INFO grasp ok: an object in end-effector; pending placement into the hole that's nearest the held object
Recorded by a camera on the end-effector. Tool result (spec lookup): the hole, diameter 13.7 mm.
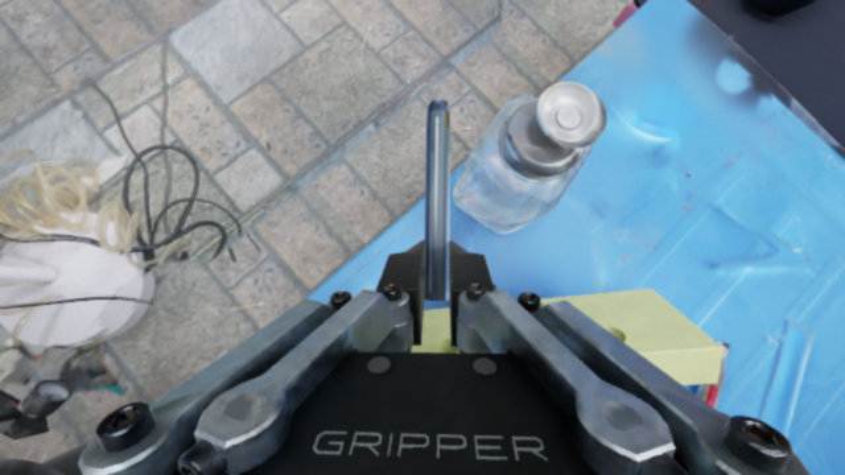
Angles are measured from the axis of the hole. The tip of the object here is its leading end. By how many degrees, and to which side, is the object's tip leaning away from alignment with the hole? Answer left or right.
10 degrees, left
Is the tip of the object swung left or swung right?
It's swung left.
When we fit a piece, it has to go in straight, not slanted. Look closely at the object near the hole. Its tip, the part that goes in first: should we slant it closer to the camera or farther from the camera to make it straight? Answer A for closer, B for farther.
B
